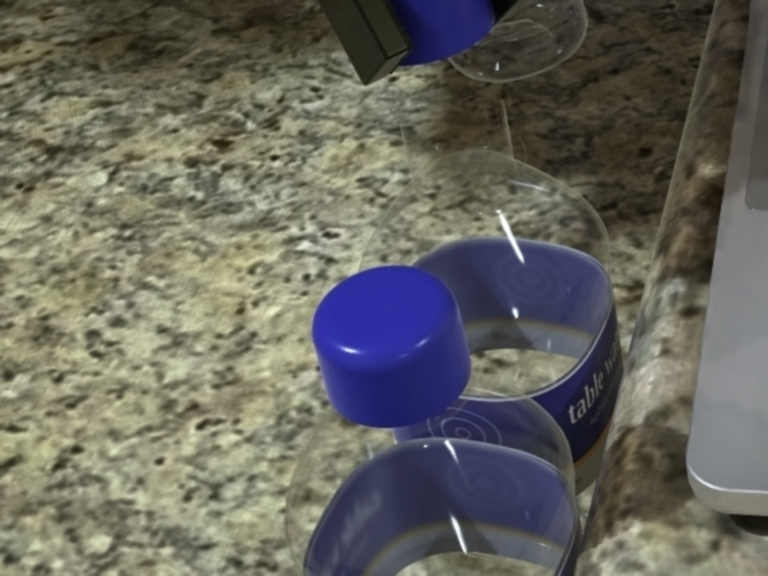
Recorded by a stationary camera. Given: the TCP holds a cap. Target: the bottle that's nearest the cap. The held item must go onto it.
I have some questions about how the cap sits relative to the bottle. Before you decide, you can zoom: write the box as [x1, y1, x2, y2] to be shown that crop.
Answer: [260, 0, 510, 250]
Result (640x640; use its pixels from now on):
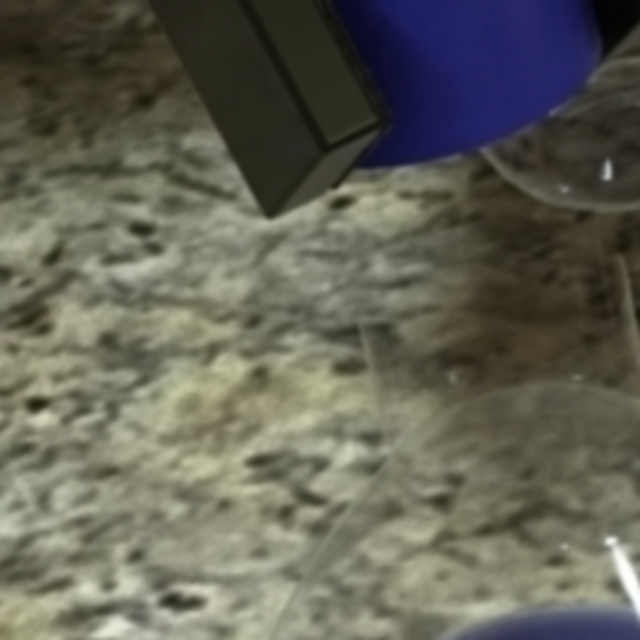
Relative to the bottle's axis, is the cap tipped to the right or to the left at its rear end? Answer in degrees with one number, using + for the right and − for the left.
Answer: -3
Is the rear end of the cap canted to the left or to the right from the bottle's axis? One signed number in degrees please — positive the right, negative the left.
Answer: -3
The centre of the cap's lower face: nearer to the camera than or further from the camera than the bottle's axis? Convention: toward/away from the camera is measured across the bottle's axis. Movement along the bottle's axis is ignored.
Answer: further
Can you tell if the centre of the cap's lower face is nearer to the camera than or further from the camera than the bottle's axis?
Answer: further
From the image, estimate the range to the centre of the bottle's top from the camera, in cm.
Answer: 41.7 cm
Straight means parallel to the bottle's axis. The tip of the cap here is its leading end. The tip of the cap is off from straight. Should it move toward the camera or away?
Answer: away
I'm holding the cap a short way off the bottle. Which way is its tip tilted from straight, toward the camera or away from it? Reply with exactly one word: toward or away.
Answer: toward
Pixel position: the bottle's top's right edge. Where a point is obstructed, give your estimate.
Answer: [628, 268]
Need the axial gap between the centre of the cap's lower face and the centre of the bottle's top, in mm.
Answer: 21.3
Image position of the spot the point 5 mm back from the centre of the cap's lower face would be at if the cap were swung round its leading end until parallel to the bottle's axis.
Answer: [424, 39]
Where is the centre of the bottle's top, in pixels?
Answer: [492, 296]
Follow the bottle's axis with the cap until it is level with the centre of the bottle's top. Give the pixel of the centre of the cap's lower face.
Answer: [471, 276]
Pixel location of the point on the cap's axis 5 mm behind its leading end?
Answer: [420, 37]
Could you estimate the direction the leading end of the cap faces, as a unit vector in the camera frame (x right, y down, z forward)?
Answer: [0.24, 0.81, 0.54]
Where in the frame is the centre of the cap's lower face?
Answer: [433, 86]
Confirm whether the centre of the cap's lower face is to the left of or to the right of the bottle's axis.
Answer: left
